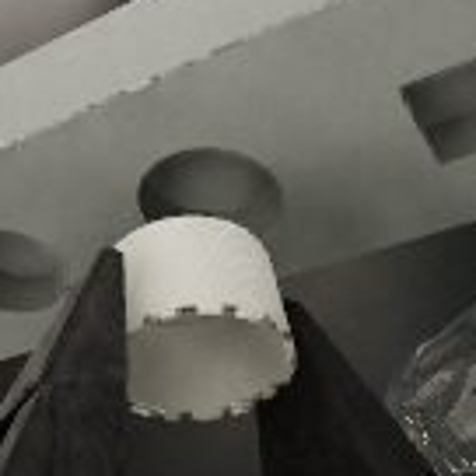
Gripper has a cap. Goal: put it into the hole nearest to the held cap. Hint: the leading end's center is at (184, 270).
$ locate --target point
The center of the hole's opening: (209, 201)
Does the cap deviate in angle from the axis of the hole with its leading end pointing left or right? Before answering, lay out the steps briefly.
Leading end at (184, 270)
10 mm back along its center line: (192, 321)
If it were straight, that would be at (183, 321)
The difference has a component of 9.1 px right
At about 6.11 px/mm, that's 9.1 / 6.11 = 1.5 mm
Its tail end leans asin(1.5 / 10) = 9° that way, so its leading end points left
=> Left
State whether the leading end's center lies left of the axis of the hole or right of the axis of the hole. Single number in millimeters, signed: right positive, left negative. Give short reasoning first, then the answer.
Leading end at (184, 270), hole at (209, 201)
Gap along the axis ≈ 25.6 mm
Pushed straight in, it lands at (187, 166)
Its miss has a component of 22.2 px left
Scale that way ≈ 4.79 px/mm
Offset = 22.2 / 4.79 = 4.6 mm
=> -4.6
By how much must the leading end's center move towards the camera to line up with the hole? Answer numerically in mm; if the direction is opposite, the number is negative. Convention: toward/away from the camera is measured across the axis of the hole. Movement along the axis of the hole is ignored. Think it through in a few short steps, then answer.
Leading end at (184, 270), hole at (209, 201)
Gap along the axis ≈ 25.6 mm
Pushed straight in, it lands at (187, 166)
Its miss has a component of 34.2 px closer to the camera
Scale that way ≈ 3.4 px/mm
Offset = 34.2 / 3.4 = 10.1 mm
=> -10.1
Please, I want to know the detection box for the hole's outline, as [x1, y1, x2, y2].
[138, 147, 283, 249]
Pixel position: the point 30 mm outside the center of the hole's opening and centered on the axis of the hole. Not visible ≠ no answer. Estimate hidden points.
(210, 329)
